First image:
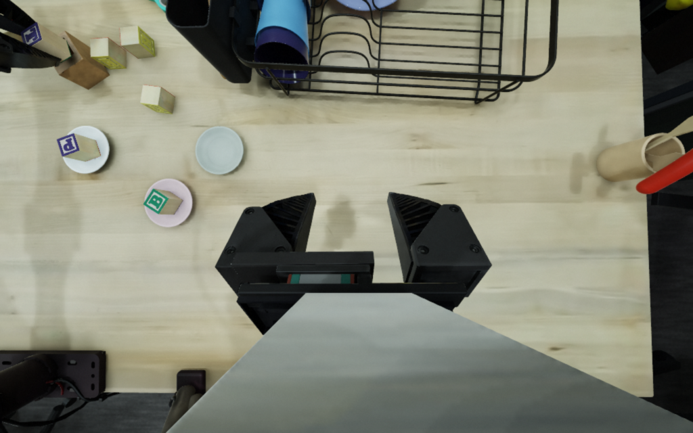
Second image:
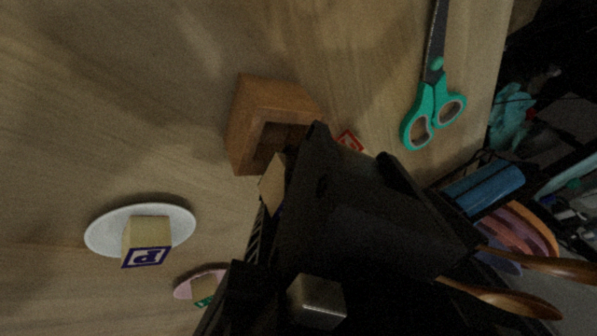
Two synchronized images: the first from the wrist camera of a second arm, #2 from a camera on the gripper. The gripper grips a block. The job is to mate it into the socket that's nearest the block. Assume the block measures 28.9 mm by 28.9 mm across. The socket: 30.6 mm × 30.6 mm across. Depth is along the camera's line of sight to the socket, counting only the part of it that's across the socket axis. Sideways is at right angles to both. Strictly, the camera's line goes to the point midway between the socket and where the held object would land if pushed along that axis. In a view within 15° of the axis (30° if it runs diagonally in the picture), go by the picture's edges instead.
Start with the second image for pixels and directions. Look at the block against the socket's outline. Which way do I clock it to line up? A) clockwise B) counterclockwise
B

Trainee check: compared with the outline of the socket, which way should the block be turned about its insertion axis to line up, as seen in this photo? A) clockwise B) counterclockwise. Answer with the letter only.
B

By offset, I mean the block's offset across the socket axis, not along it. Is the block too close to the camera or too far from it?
Too far

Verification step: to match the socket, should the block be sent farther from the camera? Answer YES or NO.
NO

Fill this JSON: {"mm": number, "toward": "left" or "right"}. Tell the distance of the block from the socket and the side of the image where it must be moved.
{"mm": 6, "toward": "right"}

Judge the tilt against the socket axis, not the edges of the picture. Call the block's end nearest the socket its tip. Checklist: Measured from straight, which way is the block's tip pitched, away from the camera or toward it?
The tip is pitched 7.1° away from the camera.
